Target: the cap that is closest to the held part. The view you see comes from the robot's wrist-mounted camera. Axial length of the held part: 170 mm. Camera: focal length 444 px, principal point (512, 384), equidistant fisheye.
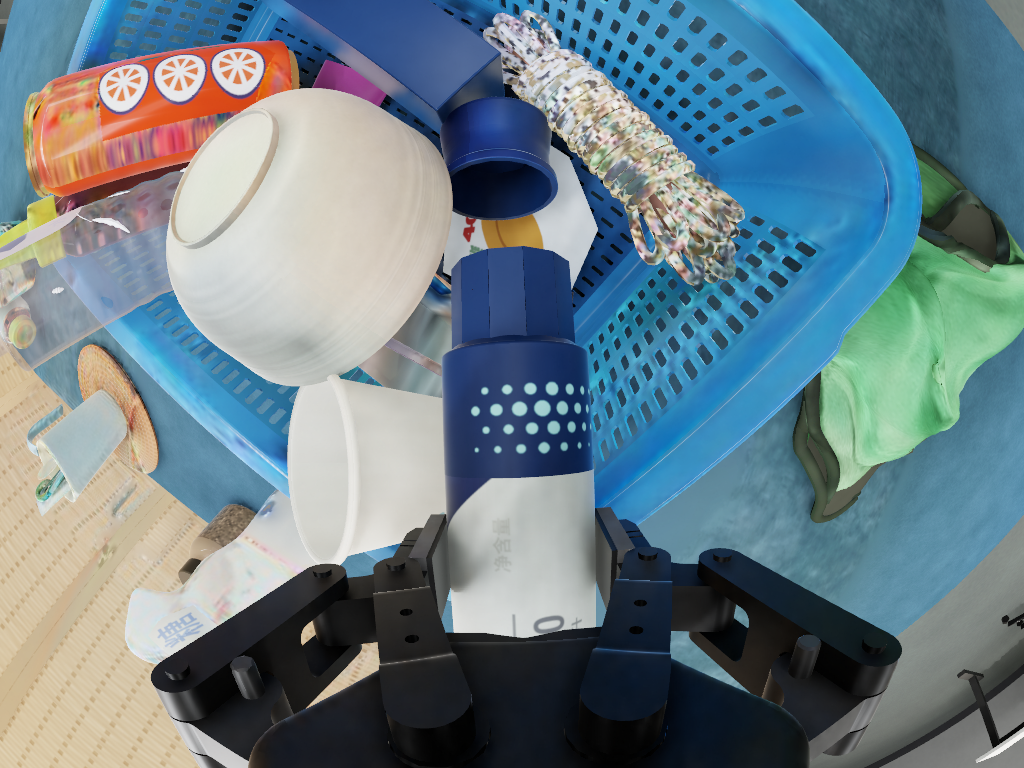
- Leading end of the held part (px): (511, 270)
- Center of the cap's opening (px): (497, 192)
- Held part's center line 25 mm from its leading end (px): (513, 339)
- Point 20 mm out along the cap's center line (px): (499, 235)

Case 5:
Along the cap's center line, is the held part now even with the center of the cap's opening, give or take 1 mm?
No
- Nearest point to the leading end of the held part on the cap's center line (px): (501, 278)
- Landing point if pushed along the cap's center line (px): (506, 182)

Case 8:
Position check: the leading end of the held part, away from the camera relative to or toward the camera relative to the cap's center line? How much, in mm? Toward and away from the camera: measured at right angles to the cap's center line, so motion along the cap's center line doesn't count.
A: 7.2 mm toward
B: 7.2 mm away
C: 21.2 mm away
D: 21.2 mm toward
A

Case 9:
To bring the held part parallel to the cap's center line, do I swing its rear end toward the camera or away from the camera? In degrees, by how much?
1.0° toward

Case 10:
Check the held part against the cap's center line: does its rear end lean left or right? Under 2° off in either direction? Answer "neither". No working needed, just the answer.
neither
